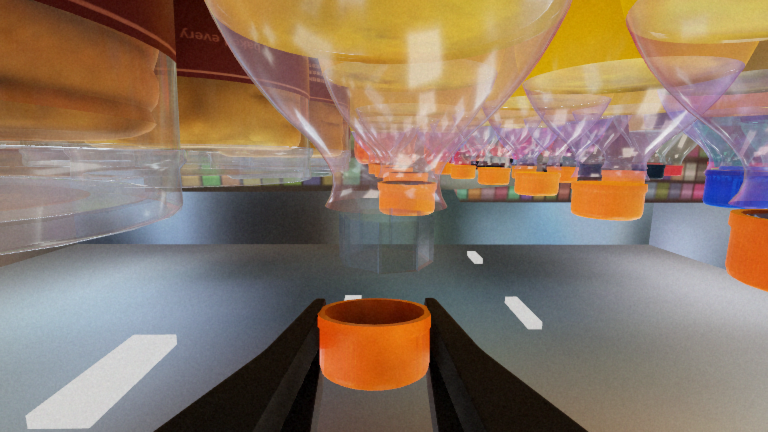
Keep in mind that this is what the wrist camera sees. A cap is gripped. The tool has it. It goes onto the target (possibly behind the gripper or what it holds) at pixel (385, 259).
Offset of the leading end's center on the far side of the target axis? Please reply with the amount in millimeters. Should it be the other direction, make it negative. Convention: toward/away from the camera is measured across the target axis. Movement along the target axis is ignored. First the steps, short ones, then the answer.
Leading end at (374, 310), target at (385, 259)
Gap along the axis ≈ 14.0 mm
Pushed straight on, it lands at (375, 261)
Its miss has a component of 2.4 px toward the camera
Scale that way ≈ 1.03 px/mm
Offset = 2.4 / 1.03 = 2.3 mm
Answer: -2.3
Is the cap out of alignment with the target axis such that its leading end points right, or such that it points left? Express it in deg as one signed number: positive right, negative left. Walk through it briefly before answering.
Leading end at (374, 310)
10 mm back along its center line: (374, 346)
If it were straight, that would be at (374, 343)
The difference has a component of 0.1 px right
At about 3.56 px/mm, that's 0.1 / 3.56 = 0.0 mm
Its rear end leans asin(0.0 / 10) = 0° that way
Answer: 0
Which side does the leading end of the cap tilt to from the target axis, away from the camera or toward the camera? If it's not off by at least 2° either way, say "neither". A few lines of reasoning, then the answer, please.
Leading end at (374, 310)
10 mm back along its center line: (374, 346)
If it were straight, that would be at (374, 343)
The difference has a component of 3.1 px toward the camera
At about 1.81 px/mm, that's 3.1 / 1.81 = 1.7 mm
Its rear end leans asin(1.7 / 10) = 10° that way, so its leading end points away from the camera
Answer: Away
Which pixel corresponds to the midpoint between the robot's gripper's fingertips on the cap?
(375, 313)
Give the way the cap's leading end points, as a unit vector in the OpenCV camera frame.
[0.00, -1.00, 0.01]
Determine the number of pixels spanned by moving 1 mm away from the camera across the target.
1.0
